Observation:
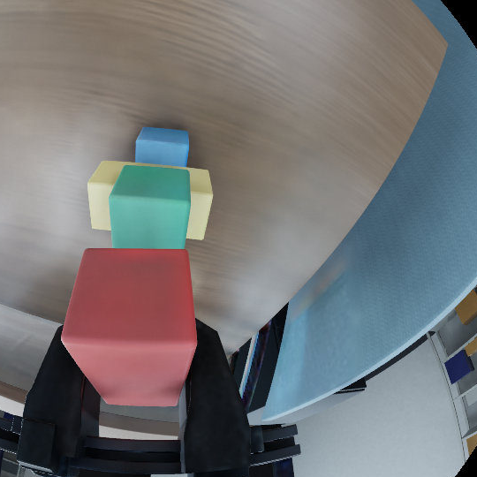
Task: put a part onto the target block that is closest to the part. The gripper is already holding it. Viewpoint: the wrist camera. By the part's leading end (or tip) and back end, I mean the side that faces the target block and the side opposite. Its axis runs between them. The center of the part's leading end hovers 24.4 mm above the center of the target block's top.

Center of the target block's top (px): [147, 261]
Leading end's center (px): [140, 308]
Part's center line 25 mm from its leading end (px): [136, 373]
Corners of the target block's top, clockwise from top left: [106, 196], [192, 203], [175, 306], [117, 300]
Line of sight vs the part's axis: 57°
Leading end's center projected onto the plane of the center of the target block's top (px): [147, 261]
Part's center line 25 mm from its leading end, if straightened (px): [130, 372]

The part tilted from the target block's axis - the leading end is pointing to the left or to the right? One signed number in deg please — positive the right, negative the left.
-5

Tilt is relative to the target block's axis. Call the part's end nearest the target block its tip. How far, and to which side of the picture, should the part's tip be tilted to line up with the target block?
5° to the right

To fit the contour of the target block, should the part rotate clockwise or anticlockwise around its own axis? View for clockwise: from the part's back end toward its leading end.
Clockwise
